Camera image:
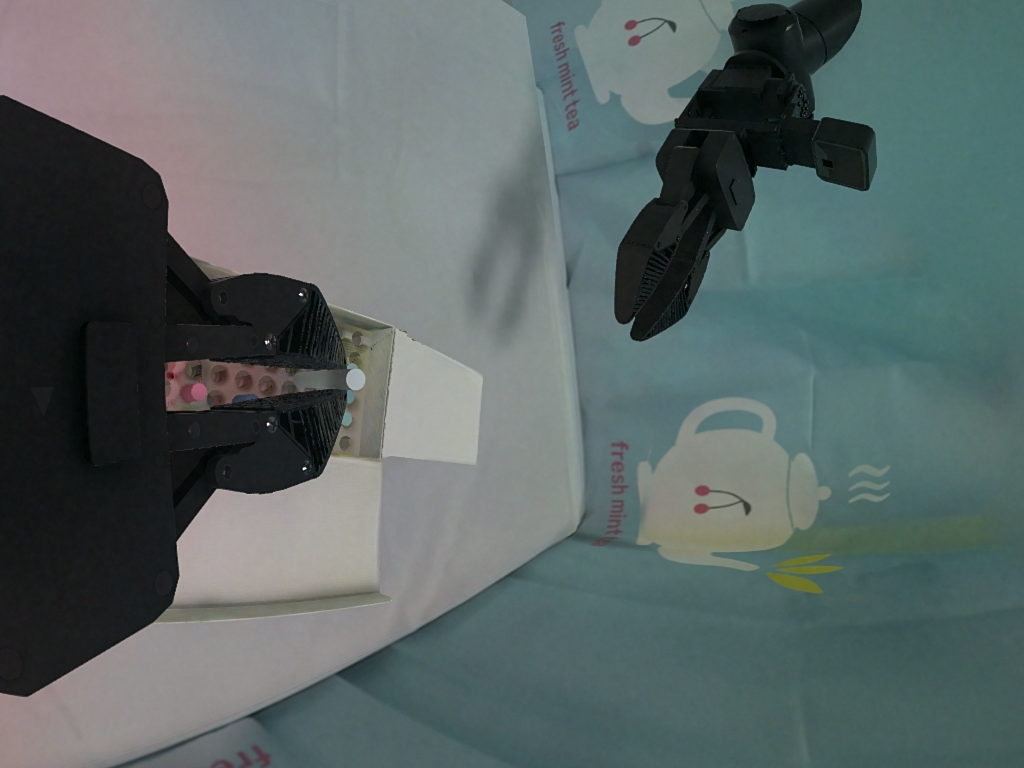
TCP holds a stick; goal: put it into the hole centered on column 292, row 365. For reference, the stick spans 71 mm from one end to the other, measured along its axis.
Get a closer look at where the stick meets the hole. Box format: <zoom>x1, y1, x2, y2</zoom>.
<zoom>270, 320, 370, 420</zoom>
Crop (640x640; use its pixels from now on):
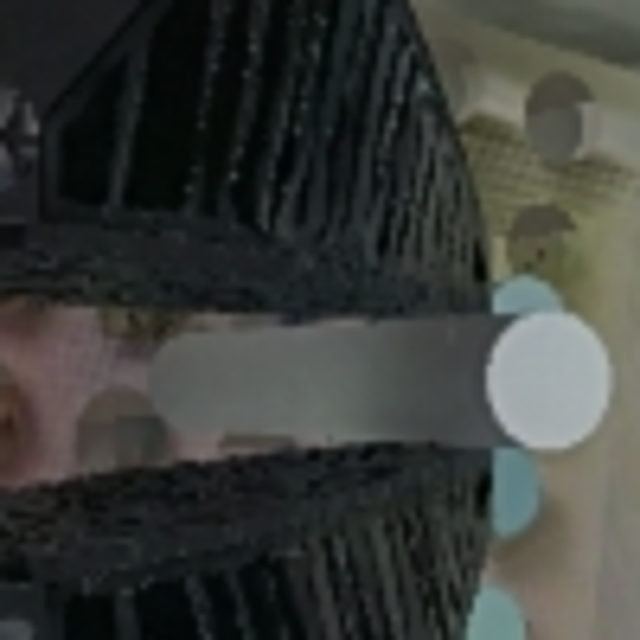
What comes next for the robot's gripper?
Tilt the stick's back end 2 degrees toward the top of the picture and 10 degrees further from the camera, pivoting on its leading end. Shift the stick 7.9 mm toward the top of the picture. Then guide it straight in.
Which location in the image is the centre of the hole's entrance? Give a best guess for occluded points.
[141, 292]
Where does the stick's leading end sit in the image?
[189, 381]
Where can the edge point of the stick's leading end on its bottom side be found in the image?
[196, 429]
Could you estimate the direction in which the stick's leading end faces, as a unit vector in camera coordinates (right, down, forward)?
[-0.70, -0.01, 0.72]
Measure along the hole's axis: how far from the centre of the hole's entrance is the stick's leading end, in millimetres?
7.0 mm
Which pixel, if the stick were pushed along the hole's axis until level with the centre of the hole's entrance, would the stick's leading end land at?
[151, 387]
